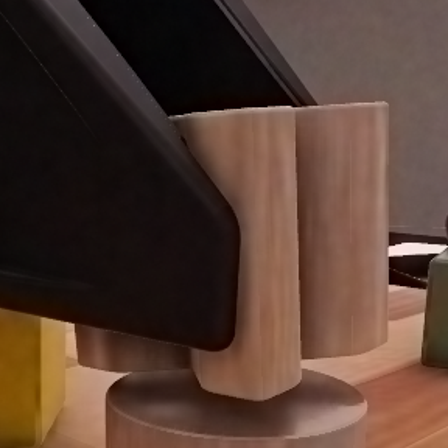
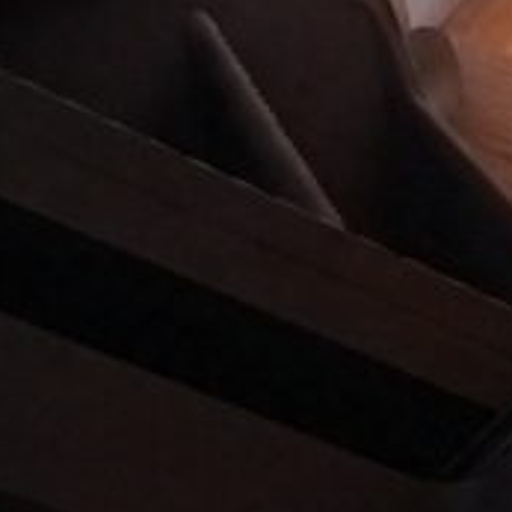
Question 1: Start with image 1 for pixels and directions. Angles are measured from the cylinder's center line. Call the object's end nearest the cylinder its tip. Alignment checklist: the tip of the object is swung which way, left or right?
right
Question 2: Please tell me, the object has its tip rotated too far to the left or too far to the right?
Too far to the right.
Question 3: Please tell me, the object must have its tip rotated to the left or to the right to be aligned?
To the left.
